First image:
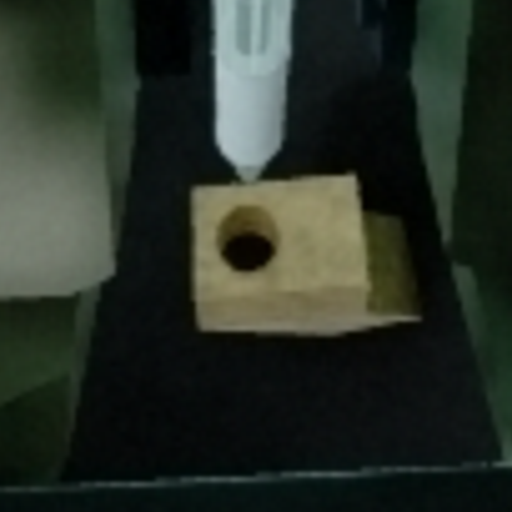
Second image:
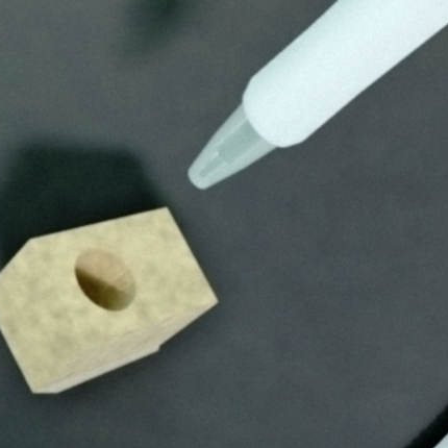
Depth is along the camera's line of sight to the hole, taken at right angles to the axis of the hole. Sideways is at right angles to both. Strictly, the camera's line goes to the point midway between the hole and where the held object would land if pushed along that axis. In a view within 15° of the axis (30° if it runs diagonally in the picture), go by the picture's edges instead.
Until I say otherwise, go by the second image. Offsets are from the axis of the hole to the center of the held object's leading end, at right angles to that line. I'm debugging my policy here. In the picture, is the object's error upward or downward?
Upward
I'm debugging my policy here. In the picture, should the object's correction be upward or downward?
Downward
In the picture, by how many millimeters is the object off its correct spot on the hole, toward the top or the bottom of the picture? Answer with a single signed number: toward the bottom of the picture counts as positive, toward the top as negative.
-2.0 mm
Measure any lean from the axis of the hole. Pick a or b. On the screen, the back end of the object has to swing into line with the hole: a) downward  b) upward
b
